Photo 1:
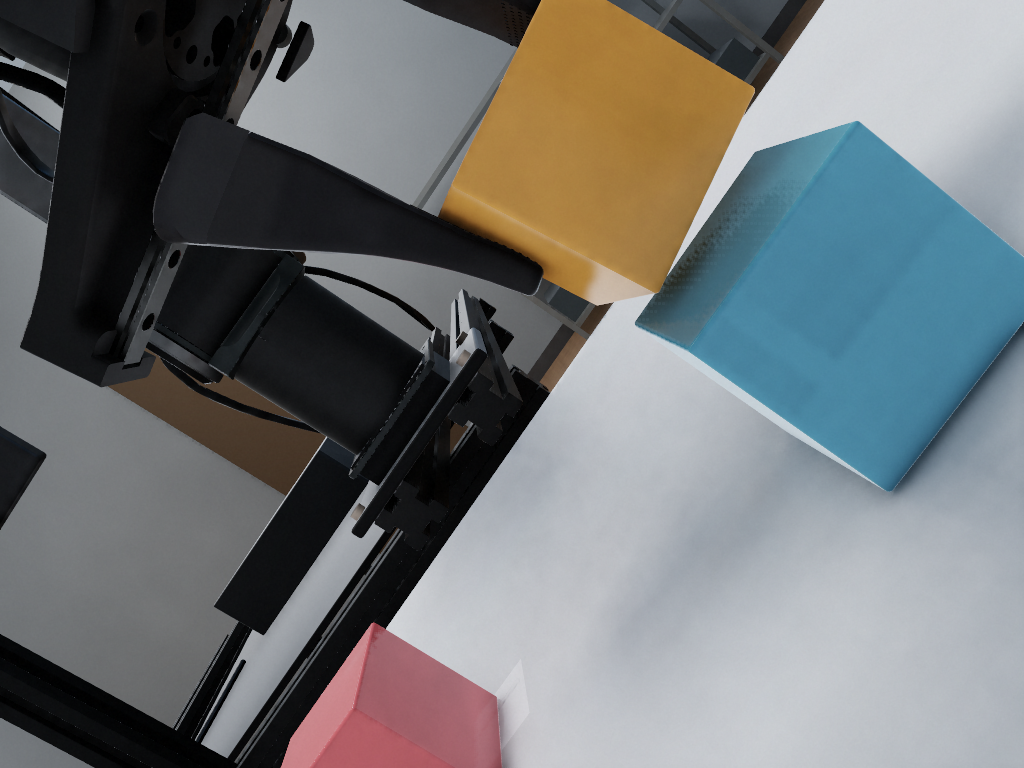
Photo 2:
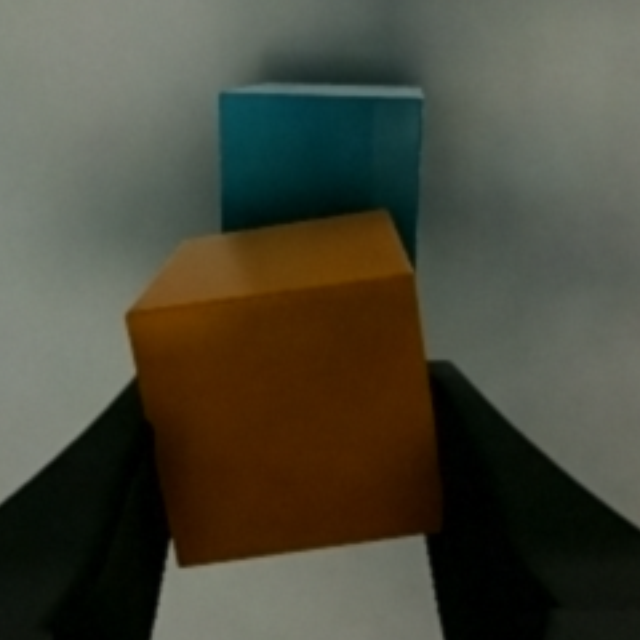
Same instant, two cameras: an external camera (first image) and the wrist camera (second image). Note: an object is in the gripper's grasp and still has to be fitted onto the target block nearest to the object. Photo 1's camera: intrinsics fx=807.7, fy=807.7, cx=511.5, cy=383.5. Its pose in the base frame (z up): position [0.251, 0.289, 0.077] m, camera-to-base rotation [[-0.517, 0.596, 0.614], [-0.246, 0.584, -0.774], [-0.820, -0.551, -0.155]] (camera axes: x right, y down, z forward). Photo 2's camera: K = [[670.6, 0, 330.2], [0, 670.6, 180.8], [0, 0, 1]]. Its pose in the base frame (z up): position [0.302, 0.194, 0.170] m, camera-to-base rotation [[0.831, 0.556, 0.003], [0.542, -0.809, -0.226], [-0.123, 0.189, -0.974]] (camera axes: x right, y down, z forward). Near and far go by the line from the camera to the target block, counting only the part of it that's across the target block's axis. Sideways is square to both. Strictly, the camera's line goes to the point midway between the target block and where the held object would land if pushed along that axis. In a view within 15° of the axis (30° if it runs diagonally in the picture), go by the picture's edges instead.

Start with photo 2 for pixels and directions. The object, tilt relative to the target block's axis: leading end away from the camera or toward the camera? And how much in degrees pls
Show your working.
Leading end at (300, 320)
30 mm back along its center line: (293, 393)
If it were straight, that would be at (268, 395)
The difference has a component of 13.1 px toward the camera
At about 5.83 px/mm, that's 13.1 / 5.83 = 2.2 mm
Its rear end leans asin(2.2 / 30) = 4° that way, so its leading end points away from the camera
=> away, 4°
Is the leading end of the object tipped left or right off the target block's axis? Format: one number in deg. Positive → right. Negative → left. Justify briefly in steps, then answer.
Leading end at (300, 320)
30 mm back along its center line: (293, 393)
If it were straight, that would be at (268, 395)
The difference has a component of 21.5 px right
At about 6.46 px/mm, that's 21.5 / 6.46 = 3.3 mm
Its rear end leans asin(3.3 / 30) = 6° that way, so its leading end points left
=> -6
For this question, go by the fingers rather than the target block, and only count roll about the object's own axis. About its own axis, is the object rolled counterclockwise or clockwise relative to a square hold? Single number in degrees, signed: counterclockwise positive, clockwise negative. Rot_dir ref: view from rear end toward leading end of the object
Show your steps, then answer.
Across its leading end, its midline runs from (200, 334) to (400, 305)
Square in the fingers, that would run from (199, 317) to (401, 322)
So it's rolled about 10° counterclockwise
=> 10
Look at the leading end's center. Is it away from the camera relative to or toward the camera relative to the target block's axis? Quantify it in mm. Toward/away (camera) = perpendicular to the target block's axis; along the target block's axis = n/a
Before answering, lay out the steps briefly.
Photo 2: leading end at (300, 320), target block at (317, 195)
Photo 1: leading end at (668, 210), target block at (725, 236)
Let g be the gap along the axis, d the offset away from photo 2's camera, and s the offset to the right in photo 2
s ≈ 8.4 mm
In photo 2 it looks 22.3 mm out along the axis: 0.25 g + 0.96 d - 0.12 s = 22.3
In photo 1 it looks 12.0 mm out along the axis: 0.97 g + 0.25 d + 0.07 s = 12.0
Solving: g = 5.9 mm, d = 22.7 mm
=> away, 22.7 mm
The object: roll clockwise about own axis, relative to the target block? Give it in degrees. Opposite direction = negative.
-9
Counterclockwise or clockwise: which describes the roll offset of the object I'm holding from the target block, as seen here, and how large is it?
Counterclockwise, 9°.
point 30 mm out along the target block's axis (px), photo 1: (582, 129)
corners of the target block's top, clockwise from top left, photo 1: (755, 147), (858, 116), (687, 352), (629, 323)
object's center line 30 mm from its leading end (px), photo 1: (534, 136)
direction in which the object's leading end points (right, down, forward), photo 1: [0.89, 0.44, 0.16]
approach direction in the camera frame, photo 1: [0.82, 0.55, 0.16]
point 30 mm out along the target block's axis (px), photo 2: (289, 236)
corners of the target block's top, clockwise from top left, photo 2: (216, 91), (424, 96), (415, 298), (219, 286)
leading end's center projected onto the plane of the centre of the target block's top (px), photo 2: (305, 309)
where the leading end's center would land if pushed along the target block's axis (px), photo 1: (692, 227)
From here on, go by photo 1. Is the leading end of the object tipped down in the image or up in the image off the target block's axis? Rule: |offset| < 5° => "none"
up
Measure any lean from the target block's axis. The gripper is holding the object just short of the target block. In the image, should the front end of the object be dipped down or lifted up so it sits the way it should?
down
